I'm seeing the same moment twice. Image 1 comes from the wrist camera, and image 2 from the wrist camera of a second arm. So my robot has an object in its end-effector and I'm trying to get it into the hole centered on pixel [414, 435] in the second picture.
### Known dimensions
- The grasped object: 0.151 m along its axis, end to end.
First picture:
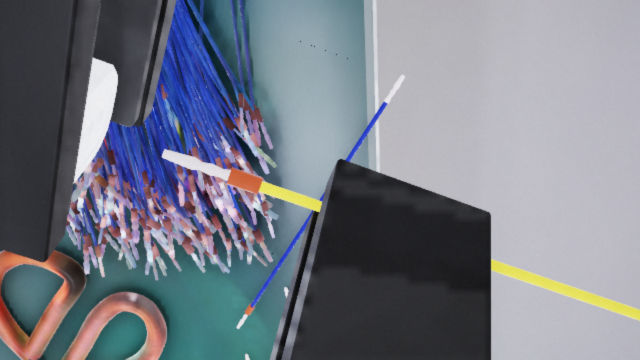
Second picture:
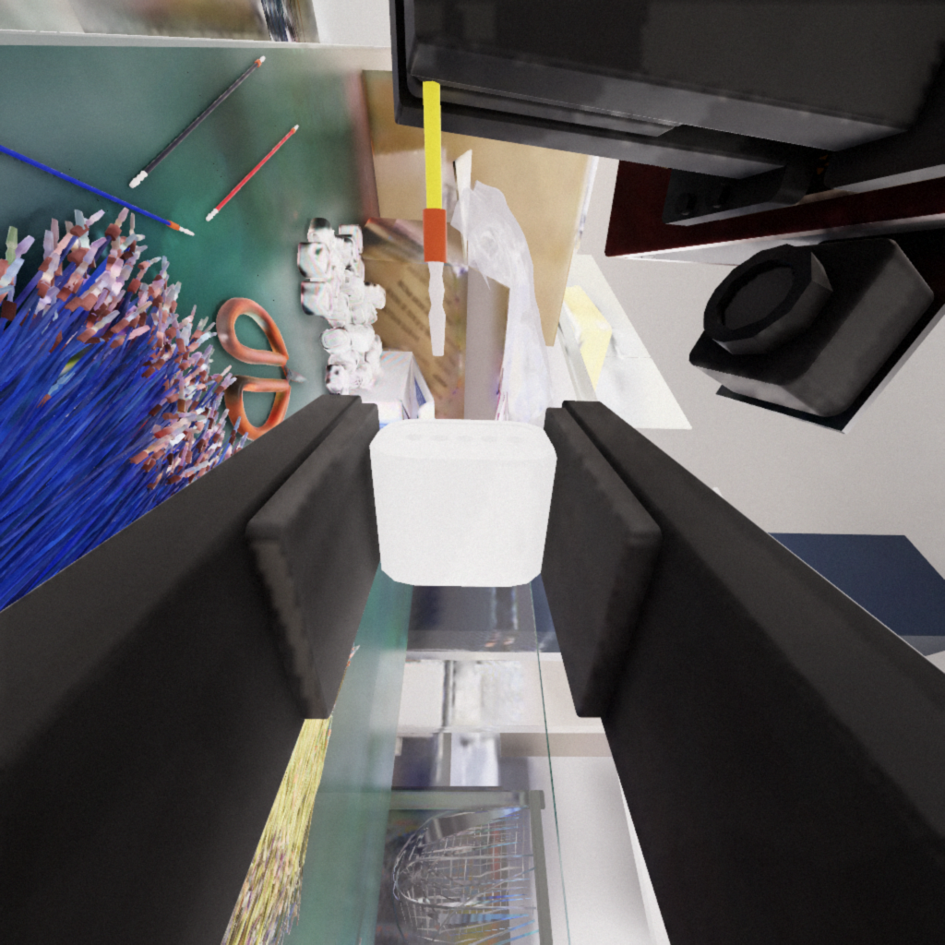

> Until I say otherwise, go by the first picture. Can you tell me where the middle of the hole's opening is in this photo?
(102, 116)

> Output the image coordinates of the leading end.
(163, 153)

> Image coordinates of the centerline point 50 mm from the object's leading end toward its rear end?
(430, 244)

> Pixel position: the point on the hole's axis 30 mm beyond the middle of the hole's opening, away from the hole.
(263, 172)

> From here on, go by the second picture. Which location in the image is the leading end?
(438, 355)

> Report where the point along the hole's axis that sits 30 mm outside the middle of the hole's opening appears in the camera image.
(404, 210)

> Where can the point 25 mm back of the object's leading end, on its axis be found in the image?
(432, 135)

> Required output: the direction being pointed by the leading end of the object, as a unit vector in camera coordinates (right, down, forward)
[-0.02, 0.90, 0.44]

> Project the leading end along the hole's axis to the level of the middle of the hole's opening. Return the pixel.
(438, 435)

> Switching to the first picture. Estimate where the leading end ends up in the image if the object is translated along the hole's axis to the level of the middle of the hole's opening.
(92, 128)

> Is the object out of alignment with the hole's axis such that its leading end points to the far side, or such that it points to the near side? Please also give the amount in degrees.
Near side, 0.7°

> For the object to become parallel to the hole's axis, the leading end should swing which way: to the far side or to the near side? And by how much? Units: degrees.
Far side, 0.7°

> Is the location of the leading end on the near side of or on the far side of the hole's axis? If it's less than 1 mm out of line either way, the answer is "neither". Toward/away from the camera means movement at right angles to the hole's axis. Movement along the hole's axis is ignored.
Near side

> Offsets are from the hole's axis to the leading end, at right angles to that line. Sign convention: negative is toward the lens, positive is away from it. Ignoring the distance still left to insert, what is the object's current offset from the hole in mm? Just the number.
-3
